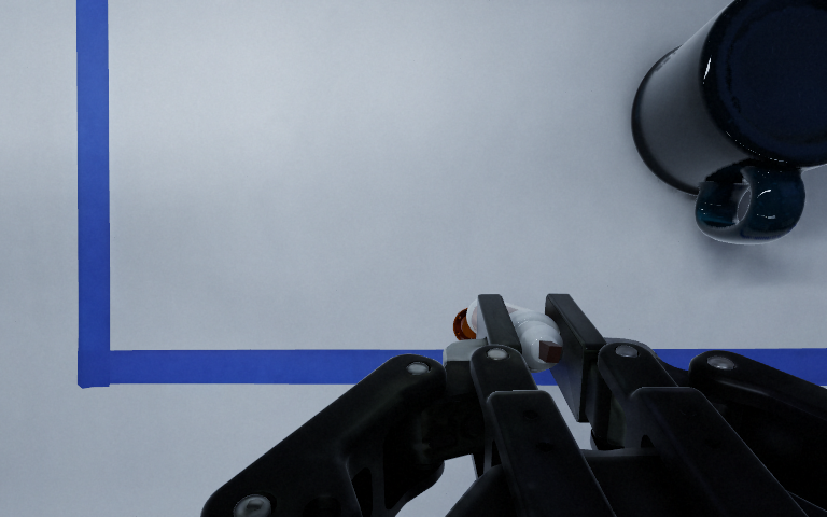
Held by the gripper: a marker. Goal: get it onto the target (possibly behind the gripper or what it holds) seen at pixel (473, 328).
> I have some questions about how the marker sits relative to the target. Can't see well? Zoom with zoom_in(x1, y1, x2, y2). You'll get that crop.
zoom_in(440, 260, 550, 370)
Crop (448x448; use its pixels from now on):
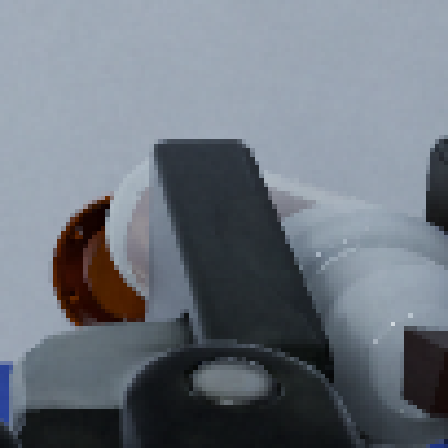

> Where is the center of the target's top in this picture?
(133, 277)

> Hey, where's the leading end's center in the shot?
(186, 228)

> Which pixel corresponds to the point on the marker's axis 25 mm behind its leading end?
(223, 249)

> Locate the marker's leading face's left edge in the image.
(106, 228)

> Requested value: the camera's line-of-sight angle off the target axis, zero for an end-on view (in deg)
7

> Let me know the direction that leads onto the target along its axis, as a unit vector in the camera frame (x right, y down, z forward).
[0.07, 0.01, 1.00]

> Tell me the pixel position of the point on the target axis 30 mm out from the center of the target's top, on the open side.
(144, 314)

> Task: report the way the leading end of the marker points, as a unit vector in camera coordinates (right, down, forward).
[-0.01, 0.02, 1.00]

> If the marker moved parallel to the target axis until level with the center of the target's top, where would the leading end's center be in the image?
(184, 224)

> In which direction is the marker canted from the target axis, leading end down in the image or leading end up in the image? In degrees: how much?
1° down

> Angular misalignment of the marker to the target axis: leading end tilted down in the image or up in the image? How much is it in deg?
1° down

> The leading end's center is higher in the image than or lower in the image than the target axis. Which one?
Higher

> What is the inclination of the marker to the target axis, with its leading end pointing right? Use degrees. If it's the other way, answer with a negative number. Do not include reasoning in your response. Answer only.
-5

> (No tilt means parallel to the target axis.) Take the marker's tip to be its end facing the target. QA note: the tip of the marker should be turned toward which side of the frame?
Right
